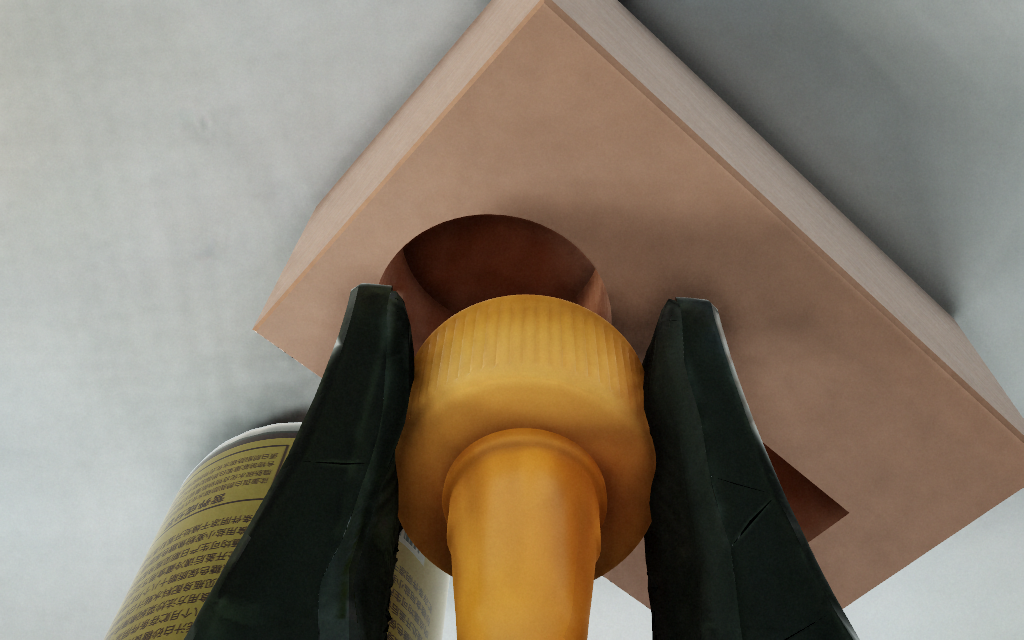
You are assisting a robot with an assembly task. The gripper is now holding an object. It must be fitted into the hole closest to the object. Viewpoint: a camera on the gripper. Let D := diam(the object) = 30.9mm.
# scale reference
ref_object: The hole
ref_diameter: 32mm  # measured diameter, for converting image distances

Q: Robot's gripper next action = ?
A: Tilt the object's rear end 4 deg away from the camera, pivoting on its leading end. Shift the object 5 mm left and 5 mm towards the camera. Then push it straight in.

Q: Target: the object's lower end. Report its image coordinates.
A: (526, 403)

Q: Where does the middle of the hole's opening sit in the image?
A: (492, 324)

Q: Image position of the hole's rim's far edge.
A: (485, 421)

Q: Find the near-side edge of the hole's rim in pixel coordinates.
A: (498, 214)

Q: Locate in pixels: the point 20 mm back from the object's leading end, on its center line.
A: (524, 497)

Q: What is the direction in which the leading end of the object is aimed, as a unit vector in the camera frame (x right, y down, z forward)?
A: [0.02, -0.44, 0.90]

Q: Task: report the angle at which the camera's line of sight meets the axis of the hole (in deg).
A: 30

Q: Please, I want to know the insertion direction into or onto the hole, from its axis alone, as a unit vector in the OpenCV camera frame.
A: [0.04, -0.49, 0.87]

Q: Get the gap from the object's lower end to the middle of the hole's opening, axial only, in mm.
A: 11

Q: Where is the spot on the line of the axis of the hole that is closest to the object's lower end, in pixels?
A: (487, 369)

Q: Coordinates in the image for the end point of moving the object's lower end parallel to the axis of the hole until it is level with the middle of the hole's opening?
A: (528, 356)

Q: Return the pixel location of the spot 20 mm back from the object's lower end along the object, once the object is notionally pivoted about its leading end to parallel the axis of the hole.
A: (522, 506)
